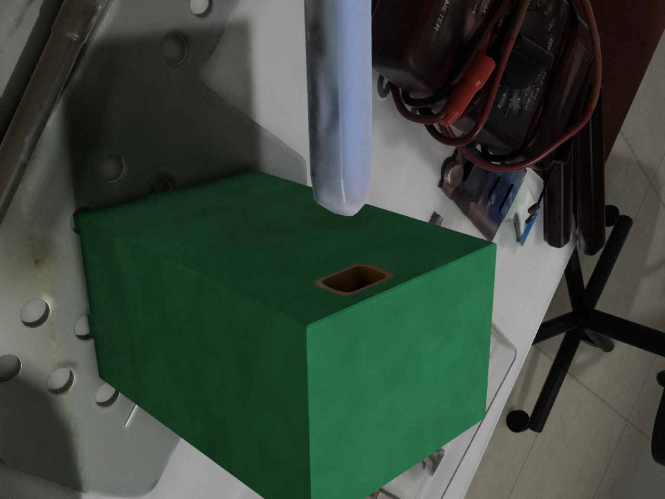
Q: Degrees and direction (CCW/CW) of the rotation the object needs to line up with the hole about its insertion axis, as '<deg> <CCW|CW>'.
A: 9.1 CW
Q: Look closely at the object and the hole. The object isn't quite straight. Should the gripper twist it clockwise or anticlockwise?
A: clockwise
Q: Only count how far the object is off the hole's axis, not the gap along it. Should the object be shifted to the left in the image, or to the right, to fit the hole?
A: It should be shifted to the right.
